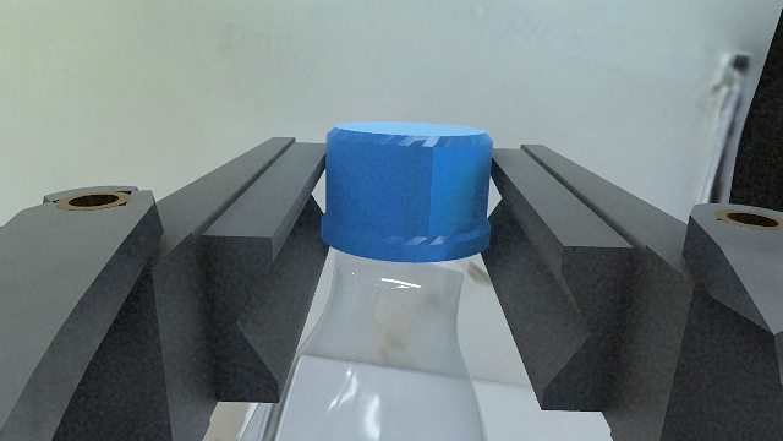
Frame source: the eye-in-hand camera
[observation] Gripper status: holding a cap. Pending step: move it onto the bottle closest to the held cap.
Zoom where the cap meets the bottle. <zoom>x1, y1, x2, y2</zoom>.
<zoom>330, 80, 570, 320</zoom>
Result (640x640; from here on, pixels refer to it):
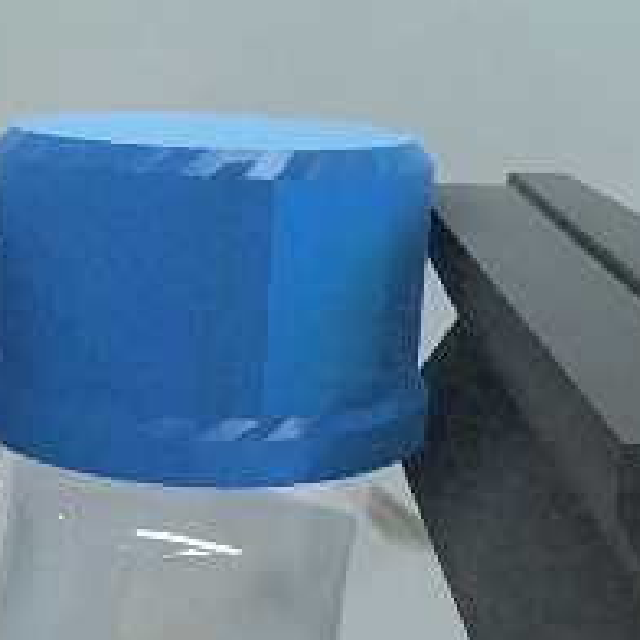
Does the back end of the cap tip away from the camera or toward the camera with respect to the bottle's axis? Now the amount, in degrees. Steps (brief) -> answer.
If it were straight, the cap would be seen about 74° from end-on
It's seen about 74° from end-on
Its back end leans 74 - 74 = 0°
=> 0 degrees
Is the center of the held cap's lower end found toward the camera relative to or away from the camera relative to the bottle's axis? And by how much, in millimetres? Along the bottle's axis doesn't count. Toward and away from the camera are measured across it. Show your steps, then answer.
Leading end at (199, 415), bottle at (186, 487)
Gap along the axis ≈ 5.5 mm
Pushed straight on, it lands at (188, 485)
Its miss has a component of 2.1 px away from the camera
Scale that way ≈ 4.27 px/mm
Offset = 2.1 / 4.27 = 0.5 mm
=> 0.5 mm away
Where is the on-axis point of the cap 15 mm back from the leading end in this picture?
(208, 212)
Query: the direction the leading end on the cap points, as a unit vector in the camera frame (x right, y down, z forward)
[-0.03, 0.97, 0.26]
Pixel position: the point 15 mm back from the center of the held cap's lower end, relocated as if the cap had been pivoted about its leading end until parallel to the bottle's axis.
(231, 214)
